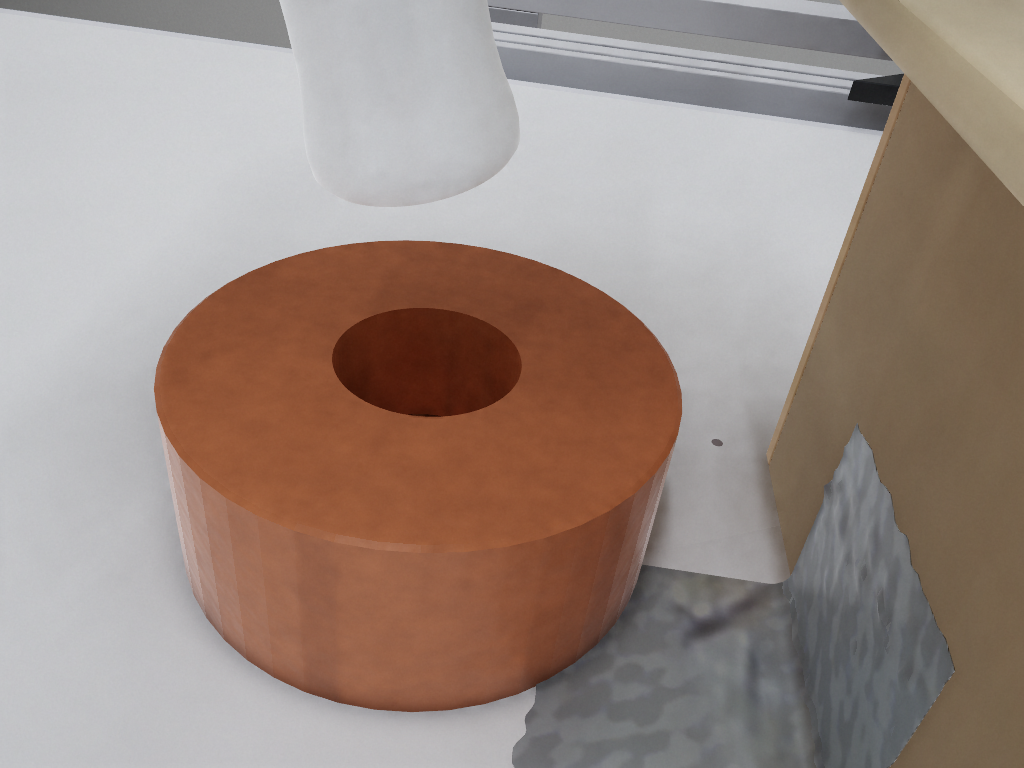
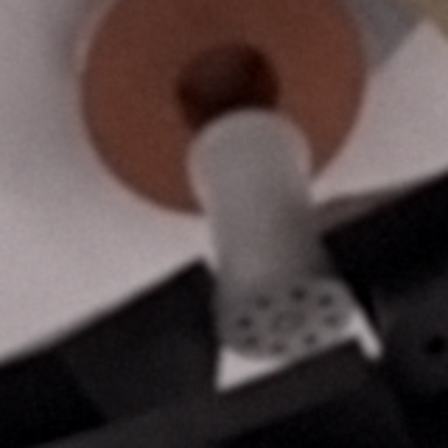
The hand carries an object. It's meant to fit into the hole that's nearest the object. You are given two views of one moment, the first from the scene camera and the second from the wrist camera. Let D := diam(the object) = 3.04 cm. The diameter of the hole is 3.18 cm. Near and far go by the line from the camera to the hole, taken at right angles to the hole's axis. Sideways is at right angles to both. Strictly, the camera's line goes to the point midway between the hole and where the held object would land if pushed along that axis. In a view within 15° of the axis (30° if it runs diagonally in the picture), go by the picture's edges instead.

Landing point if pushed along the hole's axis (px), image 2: (222, 101)
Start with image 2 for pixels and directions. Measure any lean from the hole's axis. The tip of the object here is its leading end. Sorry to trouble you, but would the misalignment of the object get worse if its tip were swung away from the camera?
No
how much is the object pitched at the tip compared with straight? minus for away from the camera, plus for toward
+12°
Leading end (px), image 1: (417, 156)
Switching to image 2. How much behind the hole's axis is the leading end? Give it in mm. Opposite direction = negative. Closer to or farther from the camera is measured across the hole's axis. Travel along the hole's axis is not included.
1.6
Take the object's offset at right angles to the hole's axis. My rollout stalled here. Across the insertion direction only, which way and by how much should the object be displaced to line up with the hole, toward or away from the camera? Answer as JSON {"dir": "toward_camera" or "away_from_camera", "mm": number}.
{"dir": "toward_camera", "mm": 1.6}
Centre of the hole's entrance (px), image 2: (228, 92)
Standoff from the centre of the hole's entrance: 35.3 mm
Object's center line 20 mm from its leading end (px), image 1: (388, 15)
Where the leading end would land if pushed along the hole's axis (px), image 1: (410, 356)
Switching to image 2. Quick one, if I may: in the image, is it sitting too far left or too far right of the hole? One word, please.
left
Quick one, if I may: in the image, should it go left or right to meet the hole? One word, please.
right
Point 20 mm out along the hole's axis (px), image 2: (241, 121)
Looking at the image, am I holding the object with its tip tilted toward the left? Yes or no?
No
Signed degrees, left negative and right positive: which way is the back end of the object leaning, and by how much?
-8°
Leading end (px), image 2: (247, 154)
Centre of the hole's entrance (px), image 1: (428, 357)
